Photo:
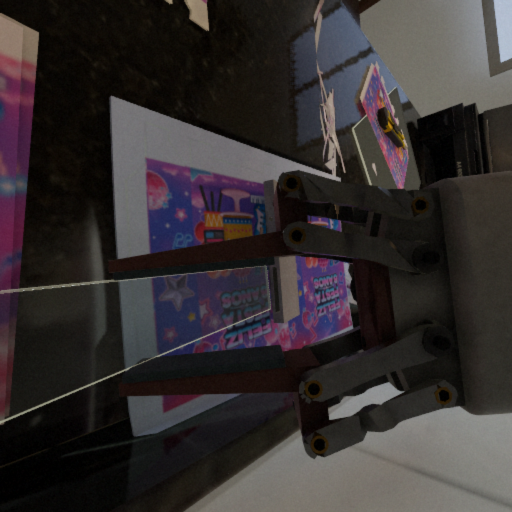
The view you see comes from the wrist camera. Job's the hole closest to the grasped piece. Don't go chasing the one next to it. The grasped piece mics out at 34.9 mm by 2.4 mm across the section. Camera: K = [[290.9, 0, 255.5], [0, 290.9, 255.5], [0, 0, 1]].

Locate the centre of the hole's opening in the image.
[276, 289]
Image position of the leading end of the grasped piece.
[267, 286]
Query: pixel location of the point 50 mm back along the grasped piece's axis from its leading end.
[234, 295]
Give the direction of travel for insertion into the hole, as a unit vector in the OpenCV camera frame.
[0.46, 0.00, 0.89]
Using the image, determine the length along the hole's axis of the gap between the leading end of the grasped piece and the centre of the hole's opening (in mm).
6 mm
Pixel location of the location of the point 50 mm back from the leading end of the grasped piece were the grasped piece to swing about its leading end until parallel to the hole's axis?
[234, 294]
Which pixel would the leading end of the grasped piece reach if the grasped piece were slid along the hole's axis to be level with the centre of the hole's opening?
[271, 286]
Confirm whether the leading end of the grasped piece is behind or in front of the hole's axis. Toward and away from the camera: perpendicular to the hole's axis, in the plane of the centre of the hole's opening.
Behind
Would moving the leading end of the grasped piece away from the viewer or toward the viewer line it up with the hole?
Toward
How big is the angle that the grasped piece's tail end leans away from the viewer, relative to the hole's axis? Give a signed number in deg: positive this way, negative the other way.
1
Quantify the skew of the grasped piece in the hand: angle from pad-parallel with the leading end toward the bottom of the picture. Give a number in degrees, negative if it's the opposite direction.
0
